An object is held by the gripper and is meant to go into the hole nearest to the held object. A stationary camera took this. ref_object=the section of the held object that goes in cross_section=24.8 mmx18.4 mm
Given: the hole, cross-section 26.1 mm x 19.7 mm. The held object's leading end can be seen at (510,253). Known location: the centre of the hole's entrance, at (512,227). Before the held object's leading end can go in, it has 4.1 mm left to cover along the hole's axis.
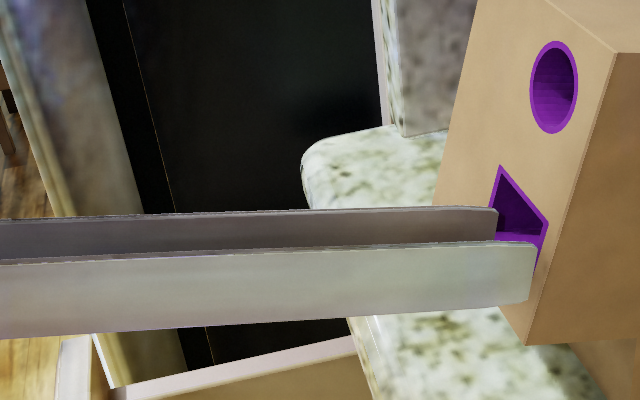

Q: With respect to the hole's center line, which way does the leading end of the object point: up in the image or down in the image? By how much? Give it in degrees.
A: 0°
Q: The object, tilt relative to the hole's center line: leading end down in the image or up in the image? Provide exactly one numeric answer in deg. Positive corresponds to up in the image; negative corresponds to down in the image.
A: 0
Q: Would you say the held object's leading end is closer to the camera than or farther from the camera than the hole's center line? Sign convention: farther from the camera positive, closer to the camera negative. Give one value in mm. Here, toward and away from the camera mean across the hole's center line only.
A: -6
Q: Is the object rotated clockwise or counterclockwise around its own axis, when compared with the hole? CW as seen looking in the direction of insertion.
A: counterclockwise
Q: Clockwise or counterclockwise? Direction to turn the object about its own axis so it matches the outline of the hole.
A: clockwise
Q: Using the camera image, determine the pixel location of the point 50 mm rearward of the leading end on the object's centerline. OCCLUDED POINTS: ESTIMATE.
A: (330,261)
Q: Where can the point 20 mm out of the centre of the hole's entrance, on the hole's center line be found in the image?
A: (445,229)
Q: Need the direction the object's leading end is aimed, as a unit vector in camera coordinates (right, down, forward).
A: [0.96, -0.03, 0.28]
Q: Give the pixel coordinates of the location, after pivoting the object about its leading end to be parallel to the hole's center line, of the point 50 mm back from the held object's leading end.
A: (330,260)
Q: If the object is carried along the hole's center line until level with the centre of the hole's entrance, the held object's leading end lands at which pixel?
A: (524,252)
